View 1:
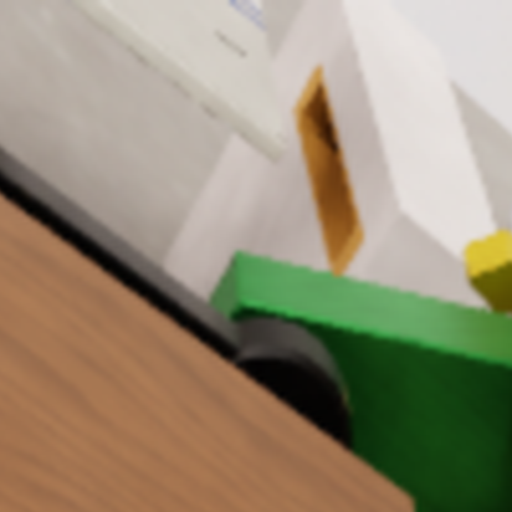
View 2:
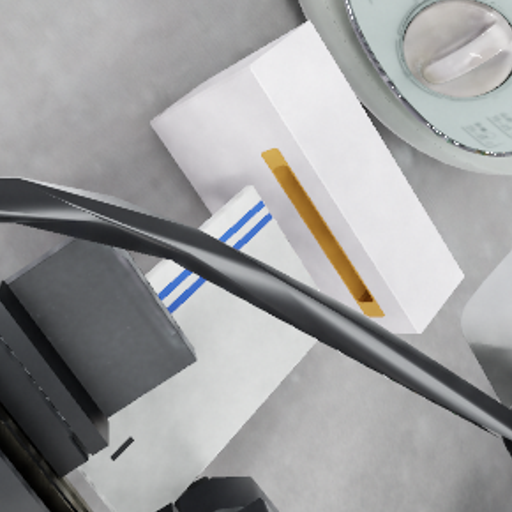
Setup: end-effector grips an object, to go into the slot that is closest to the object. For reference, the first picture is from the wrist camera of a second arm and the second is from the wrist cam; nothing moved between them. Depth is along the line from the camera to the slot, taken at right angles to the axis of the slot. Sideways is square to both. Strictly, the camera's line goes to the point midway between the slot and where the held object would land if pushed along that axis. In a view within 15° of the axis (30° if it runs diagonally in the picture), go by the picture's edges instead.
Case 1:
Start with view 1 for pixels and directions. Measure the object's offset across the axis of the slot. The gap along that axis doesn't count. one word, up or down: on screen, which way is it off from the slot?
up

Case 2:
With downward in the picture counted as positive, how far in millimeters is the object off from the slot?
-5.4 mm

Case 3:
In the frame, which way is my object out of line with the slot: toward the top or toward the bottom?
top
